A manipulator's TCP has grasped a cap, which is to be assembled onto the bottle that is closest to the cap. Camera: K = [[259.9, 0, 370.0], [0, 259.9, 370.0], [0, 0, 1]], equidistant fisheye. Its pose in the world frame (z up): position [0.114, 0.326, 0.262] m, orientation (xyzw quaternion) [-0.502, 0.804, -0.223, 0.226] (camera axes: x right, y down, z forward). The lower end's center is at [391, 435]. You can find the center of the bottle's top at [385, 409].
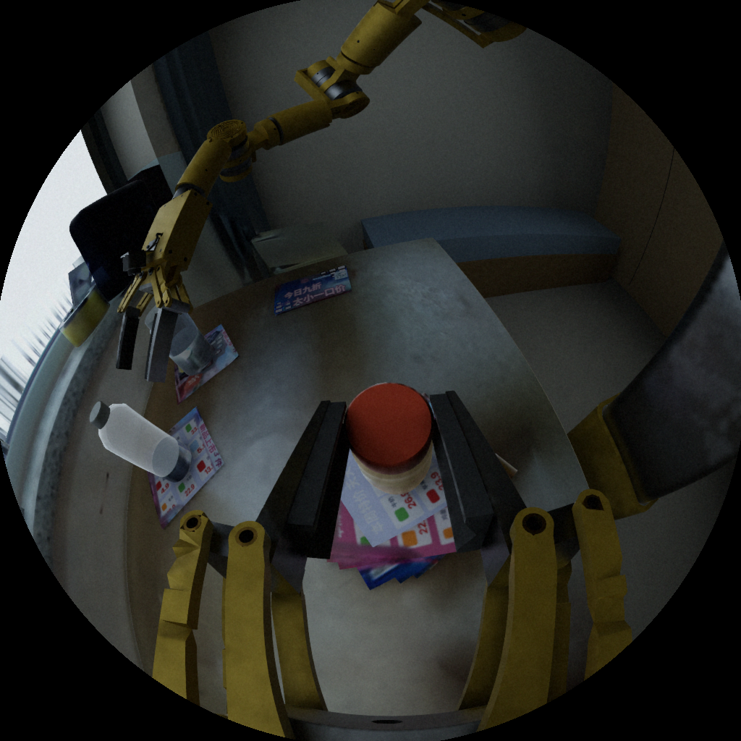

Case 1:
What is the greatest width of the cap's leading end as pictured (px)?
80 px
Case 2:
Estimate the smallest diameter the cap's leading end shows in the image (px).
75 px
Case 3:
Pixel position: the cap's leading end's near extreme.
[398, 474]
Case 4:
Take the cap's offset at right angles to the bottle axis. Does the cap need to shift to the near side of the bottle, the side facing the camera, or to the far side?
far
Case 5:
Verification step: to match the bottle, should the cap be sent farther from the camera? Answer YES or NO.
YES
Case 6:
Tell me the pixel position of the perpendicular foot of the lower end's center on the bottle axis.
[384, 404]
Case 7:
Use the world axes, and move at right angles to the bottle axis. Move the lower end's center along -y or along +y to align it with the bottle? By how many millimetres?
-y, 4 mm
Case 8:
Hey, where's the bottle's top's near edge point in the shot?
[391, 439]
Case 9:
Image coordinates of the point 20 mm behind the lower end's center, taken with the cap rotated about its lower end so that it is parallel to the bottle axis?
[387, 418]
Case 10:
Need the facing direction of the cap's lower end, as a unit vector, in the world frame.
[0.07, -0.03, -1.00]
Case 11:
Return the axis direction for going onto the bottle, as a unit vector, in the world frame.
[0.00, 0.00, -1.00]
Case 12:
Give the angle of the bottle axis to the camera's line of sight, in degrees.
27.9°
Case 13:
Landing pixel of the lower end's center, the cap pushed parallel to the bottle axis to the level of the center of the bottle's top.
[391, 439]
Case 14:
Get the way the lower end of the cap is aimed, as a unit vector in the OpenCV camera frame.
[0.13, 0.52, 0.84]
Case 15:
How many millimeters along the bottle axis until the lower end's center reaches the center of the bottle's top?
6 mm
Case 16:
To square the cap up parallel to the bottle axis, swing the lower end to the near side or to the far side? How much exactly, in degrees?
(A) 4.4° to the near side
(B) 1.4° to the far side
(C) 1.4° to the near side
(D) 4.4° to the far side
A
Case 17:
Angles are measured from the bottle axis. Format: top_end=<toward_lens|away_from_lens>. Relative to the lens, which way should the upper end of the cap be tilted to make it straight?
top_end=away_from_lens
